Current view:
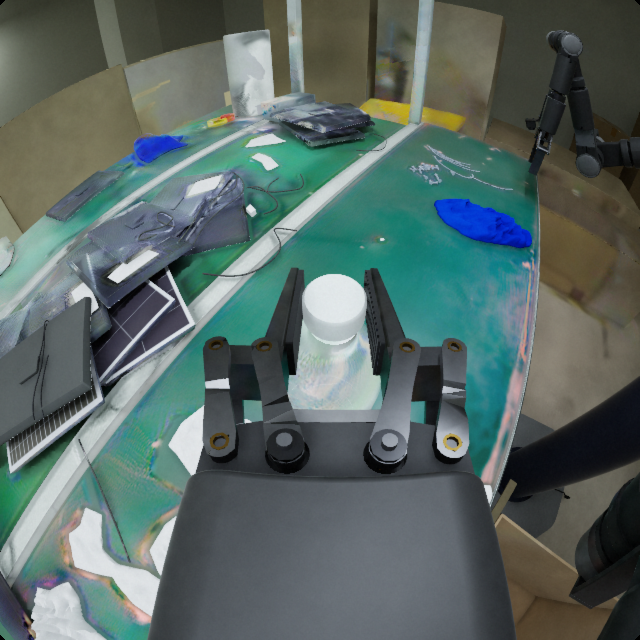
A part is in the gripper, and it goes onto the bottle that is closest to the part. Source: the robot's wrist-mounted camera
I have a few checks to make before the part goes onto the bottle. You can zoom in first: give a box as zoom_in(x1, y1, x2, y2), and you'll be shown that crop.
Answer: zoom_in(280, 250, 390, 360)
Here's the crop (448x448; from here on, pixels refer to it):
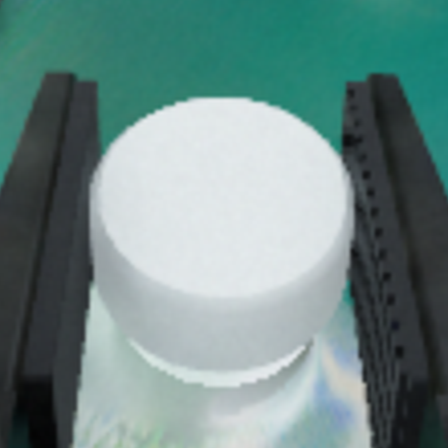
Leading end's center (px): (220, 262)
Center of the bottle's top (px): (219, 300)
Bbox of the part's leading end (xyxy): [94, 162, 346, 374]
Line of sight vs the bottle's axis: 35 degrees
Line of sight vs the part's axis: 33 degrees
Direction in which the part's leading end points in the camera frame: [0.02, 0.53, 0.85]
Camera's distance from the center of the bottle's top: 18.8 cm
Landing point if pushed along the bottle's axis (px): (218, 312)
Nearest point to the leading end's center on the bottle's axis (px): (220, 251)
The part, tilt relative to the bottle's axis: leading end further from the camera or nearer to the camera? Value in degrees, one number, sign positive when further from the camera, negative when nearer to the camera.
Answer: 4
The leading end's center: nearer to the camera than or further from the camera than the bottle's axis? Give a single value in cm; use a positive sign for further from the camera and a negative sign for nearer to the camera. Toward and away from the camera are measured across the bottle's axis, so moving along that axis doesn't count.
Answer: -0.2
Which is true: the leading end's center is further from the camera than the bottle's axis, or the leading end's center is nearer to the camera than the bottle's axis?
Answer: Nearer
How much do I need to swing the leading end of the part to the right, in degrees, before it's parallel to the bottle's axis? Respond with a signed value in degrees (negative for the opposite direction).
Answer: 0
